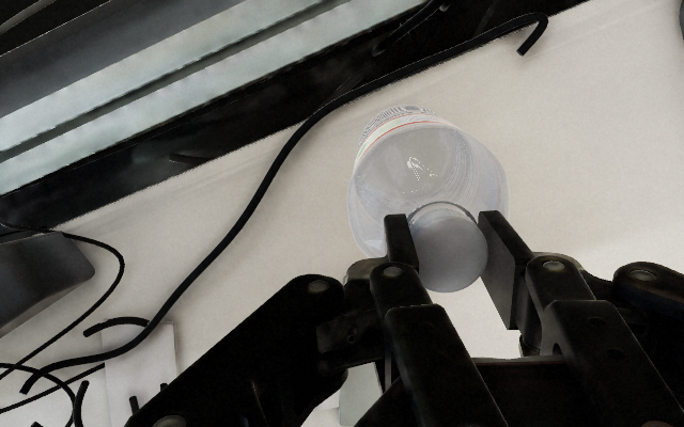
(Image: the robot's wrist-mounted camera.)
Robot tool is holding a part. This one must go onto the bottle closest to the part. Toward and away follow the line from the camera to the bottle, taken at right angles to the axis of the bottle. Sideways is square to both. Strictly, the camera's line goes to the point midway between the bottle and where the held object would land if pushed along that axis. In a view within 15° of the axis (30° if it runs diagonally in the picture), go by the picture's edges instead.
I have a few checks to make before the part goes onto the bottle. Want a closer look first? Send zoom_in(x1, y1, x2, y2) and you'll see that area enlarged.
zoom_in(380, 180, 510, 310)
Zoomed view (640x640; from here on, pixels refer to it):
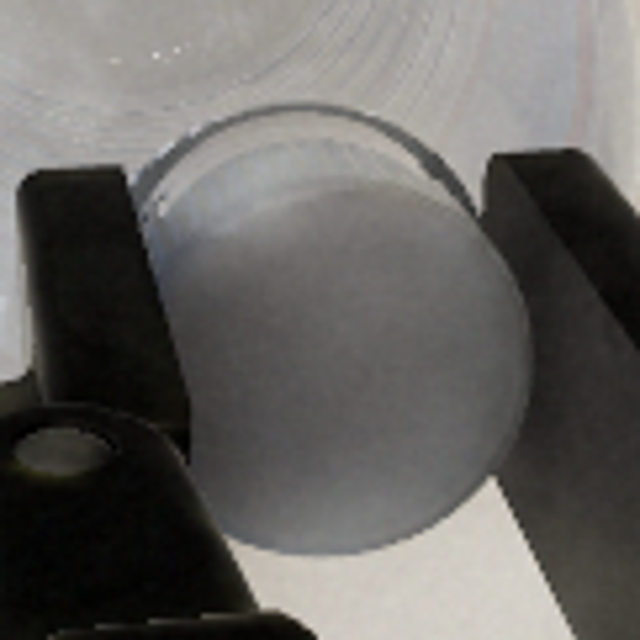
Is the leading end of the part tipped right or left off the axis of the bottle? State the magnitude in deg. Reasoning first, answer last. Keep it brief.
Leading end at [288, 292]
10 mm back along its center line: [314, 342]
If it were straight, that would be at [307, 341]
The difference has a component of 5.6 px right
At about 15.63 px/mm, that's 5.6 / 15.63 = 0.4 mm
Its back end leans asin(0.4 / 10) = 2° that way, so its leading end points left
Answer: left, 2°
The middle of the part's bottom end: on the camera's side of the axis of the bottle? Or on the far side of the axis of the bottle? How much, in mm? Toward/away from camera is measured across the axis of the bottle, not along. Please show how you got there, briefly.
Leading end at [288, 292], bottle at [282, 248]
Gap along the axis ≈ 3.7 mm
Pushed straight on, it lands at [281, 275]
Its miss has a component of 25.3 px away from the camera
Scale that way ≈ 13.59 px/mm
Offset = 25.3 / 13.59 = 1.9 mm
Answer: far side, 1.9 mm
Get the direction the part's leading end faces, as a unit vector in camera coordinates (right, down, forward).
[0.01, -0.28, 0.96]
